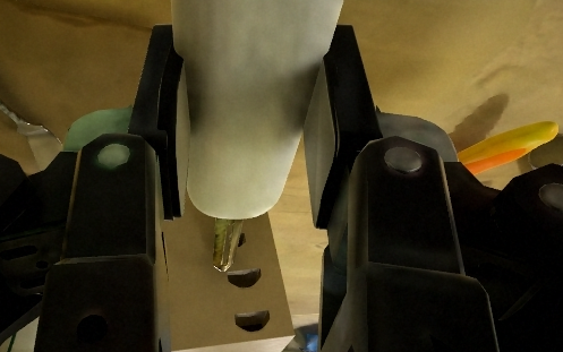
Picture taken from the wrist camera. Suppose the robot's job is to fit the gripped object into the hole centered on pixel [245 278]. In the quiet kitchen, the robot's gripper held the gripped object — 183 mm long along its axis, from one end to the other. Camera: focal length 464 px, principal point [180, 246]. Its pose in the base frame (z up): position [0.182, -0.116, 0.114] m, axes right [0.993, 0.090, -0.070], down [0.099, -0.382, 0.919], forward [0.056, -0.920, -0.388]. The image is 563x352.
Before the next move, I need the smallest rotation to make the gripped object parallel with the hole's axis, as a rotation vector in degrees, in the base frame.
[0, 0, 0]
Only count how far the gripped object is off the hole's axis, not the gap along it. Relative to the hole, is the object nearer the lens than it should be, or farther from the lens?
Farther
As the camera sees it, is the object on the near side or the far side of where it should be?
the far side
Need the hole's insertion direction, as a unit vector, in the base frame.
[0.13, -0.99, 0.00]
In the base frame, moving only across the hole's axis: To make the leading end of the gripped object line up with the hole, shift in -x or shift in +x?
+x
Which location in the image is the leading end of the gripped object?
[223, 270]
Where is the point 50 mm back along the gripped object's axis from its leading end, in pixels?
[229, 222]
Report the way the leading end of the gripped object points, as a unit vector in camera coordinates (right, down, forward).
[0.04, 0.39, 0.92]
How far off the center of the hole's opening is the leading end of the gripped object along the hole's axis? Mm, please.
1.4 mm
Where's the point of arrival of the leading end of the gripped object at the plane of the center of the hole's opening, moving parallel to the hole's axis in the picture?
[223, 271]
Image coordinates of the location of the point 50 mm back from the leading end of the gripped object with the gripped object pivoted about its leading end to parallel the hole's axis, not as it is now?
[229, 222]
